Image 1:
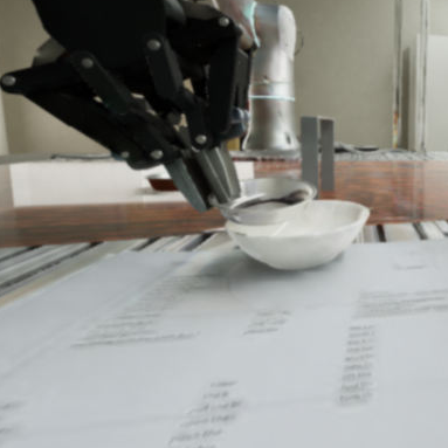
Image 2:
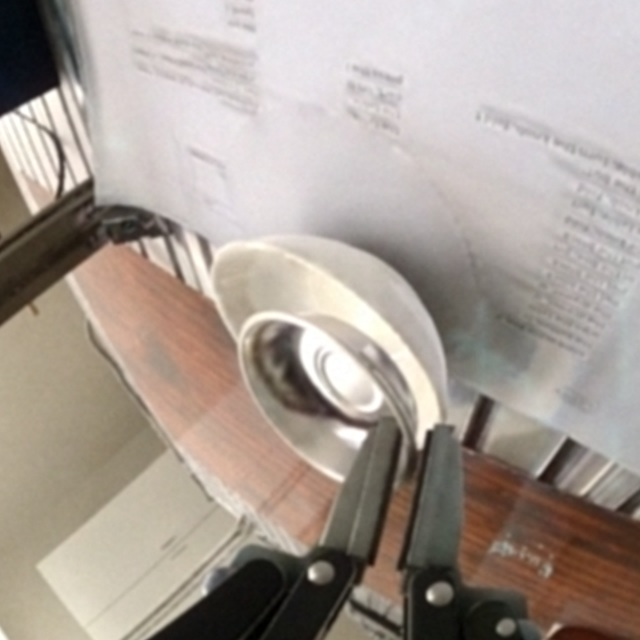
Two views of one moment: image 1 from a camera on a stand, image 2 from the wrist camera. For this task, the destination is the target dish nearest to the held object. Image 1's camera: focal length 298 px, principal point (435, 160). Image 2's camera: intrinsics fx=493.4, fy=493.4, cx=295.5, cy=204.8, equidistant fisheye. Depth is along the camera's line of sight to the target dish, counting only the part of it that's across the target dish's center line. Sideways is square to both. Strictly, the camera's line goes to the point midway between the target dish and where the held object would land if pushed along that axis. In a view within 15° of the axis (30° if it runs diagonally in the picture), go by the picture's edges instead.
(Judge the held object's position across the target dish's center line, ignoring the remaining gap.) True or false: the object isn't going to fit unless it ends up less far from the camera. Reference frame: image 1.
False
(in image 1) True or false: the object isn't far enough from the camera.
True
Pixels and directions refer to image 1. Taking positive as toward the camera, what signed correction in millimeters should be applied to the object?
-10.8 mm
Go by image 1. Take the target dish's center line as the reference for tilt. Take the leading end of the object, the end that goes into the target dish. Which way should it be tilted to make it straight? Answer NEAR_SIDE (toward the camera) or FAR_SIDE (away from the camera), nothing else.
NEAR_SIDE
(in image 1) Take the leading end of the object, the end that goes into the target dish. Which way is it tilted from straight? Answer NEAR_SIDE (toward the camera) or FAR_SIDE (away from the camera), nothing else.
FAR_SIDE
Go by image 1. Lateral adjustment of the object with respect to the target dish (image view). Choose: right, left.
Right
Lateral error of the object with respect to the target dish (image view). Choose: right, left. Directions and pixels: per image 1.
Left
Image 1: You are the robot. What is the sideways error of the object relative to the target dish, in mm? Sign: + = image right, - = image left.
-24.2 mm
